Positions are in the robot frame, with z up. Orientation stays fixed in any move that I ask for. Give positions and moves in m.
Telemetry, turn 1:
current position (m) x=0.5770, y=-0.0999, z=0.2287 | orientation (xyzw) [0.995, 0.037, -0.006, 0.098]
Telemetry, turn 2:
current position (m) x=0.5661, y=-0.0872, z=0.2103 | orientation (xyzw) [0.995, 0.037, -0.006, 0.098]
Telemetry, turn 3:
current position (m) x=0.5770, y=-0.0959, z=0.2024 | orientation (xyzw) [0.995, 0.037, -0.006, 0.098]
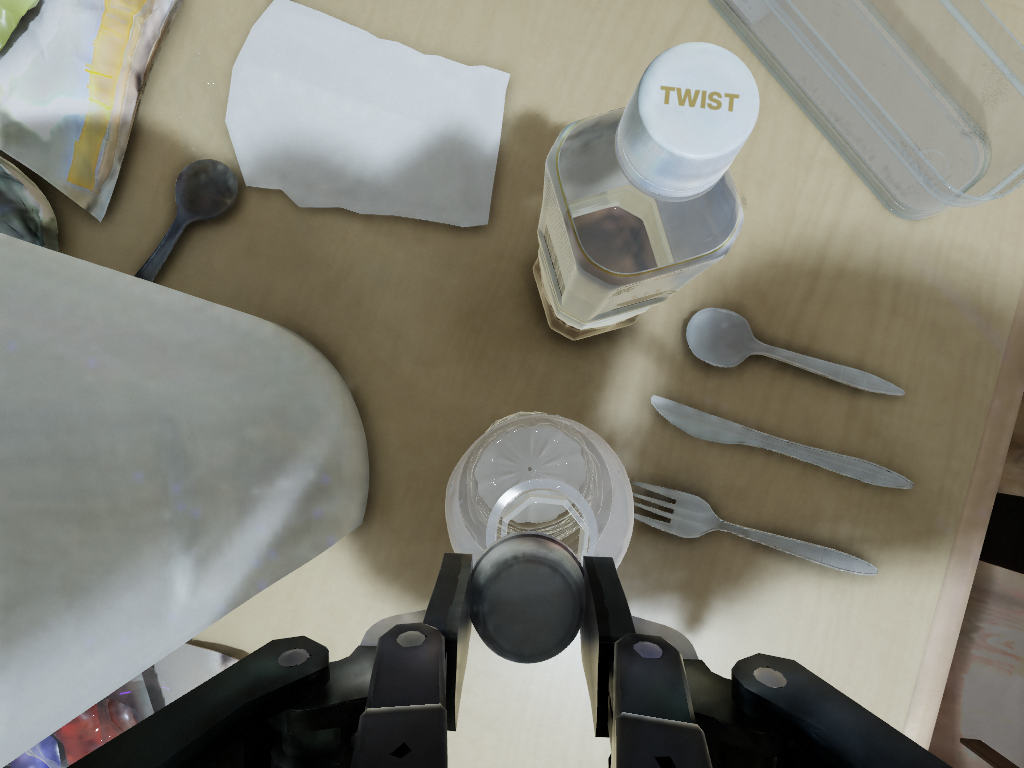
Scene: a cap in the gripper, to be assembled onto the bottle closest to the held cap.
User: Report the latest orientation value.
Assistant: [0.995, 0.037, -0.006, 0.098]

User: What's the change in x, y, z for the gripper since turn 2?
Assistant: x=0.0109, y=-0.0087, z=-0.0079
